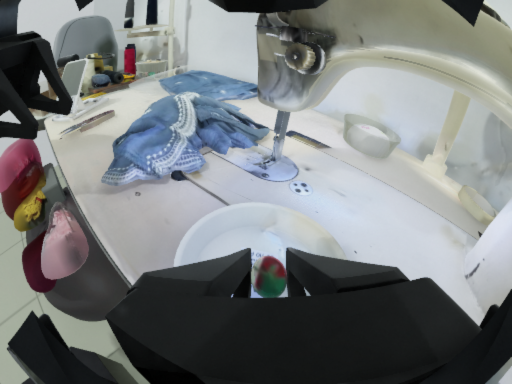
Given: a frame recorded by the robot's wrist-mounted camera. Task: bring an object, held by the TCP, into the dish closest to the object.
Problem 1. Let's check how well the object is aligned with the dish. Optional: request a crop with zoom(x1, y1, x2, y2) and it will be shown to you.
zoom(120, 74, 430, 384)
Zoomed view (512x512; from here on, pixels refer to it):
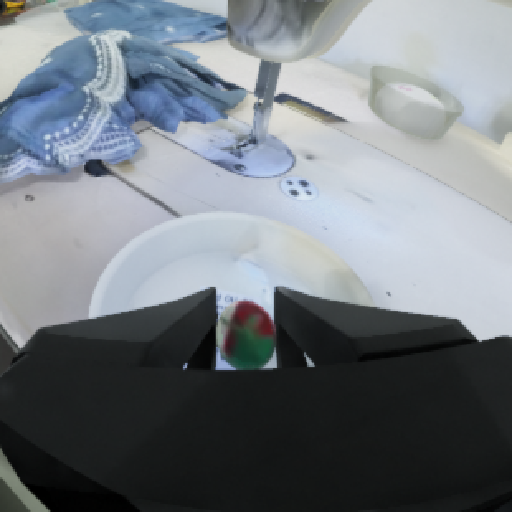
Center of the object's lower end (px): (245,339)
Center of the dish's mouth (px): (245,313)
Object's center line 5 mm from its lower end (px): (245,333)
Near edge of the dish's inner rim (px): (191,445)
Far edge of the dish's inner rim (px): (277,225)
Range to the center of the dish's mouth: 13.2 cm
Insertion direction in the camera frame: [-0.14, 0.78, 0.61]
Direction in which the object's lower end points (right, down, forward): [0.05, 0.70, 0.72]
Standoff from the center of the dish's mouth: 3.2 mm
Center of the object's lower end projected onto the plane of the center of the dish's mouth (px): (244,343)

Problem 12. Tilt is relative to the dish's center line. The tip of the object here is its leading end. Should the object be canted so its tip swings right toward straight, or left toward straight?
Left

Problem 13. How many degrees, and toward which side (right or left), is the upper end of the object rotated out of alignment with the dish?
8° to the left

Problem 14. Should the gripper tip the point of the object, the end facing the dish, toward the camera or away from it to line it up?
Toward the camera

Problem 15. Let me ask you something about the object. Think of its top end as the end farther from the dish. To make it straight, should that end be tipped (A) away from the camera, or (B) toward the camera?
A

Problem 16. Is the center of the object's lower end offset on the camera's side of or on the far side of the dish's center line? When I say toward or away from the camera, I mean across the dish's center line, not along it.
Camera's side
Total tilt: 14°
